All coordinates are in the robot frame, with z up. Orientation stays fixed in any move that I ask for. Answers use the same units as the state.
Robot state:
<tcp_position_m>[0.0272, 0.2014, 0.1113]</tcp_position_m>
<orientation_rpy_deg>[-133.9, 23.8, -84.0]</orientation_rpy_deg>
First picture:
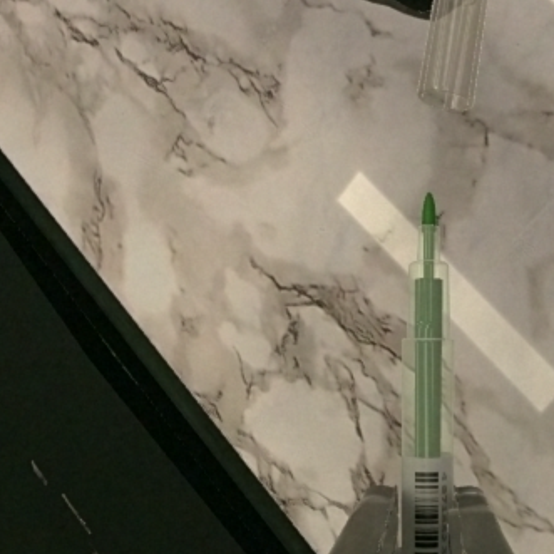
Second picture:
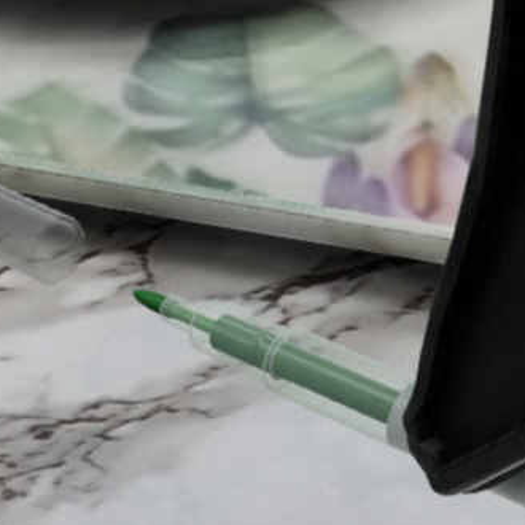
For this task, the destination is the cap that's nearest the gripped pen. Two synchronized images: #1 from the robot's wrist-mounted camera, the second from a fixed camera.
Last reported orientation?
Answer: [-133.9, 23.8, -84.0]

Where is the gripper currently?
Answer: [0.0272, 0.2014, 0.1113]
